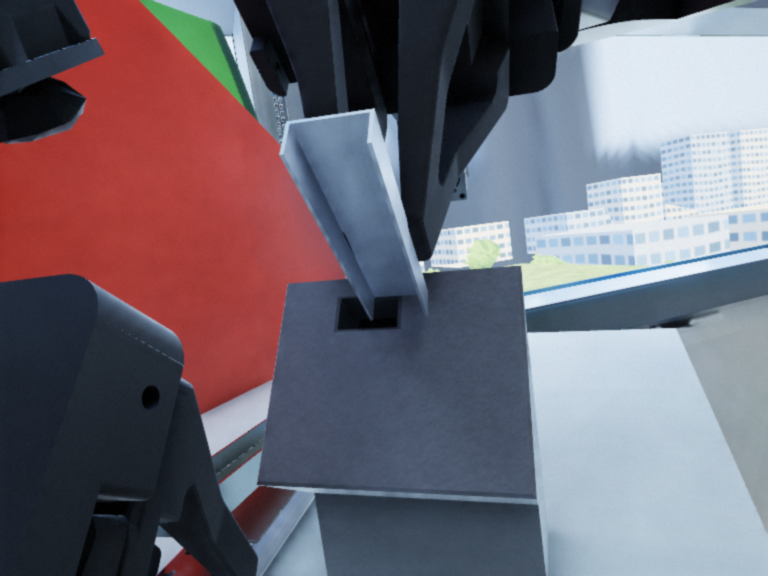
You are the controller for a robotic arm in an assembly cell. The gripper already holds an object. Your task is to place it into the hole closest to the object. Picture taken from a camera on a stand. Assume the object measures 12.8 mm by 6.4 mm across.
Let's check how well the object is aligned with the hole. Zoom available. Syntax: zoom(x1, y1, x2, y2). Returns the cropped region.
zoom(260, 130, 480, 350)
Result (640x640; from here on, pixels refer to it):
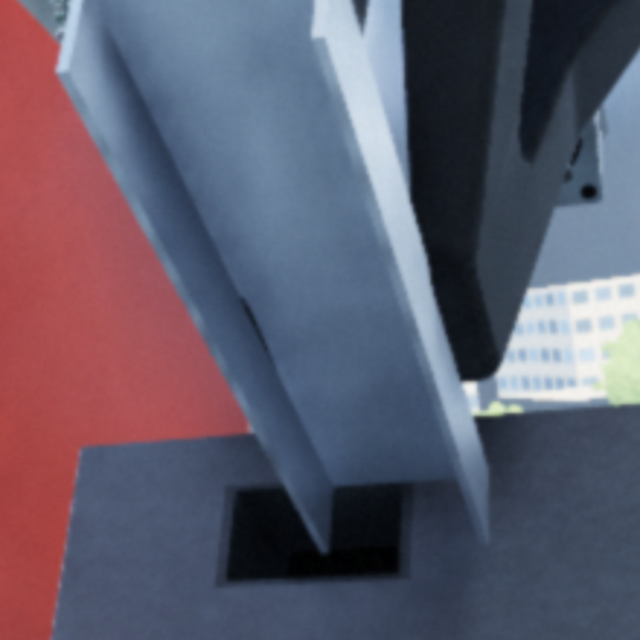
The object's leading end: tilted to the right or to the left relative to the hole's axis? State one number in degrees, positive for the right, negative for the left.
-3.7
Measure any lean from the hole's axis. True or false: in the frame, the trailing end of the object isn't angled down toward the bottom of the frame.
True
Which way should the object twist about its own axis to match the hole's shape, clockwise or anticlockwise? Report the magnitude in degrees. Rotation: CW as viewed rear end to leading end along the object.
1.7 degrees clockwise
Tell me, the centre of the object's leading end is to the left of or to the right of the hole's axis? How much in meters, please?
0.0083 m right
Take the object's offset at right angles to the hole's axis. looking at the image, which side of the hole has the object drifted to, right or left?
right
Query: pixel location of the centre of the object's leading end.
(405, 511)
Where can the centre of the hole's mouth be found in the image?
(314, 530)
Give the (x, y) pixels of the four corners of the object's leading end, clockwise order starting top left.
(326, 480), (488, 470), (488, 544), (321, 553)
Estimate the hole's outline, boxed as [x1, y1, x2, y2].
[225, 479, 403, 581]
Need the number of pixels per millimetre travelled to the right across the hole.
12.0
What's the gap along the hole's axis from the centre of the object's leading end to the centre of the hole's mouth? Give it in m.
0.0029 m
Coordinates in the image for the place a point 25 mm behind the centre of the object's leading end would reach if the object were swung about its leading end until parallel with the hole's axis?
(301, 355)
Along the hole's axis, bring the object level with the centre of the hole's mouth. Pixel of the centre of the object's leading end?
(414, 526)
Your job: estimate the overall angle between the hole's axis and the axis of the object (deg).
5.8
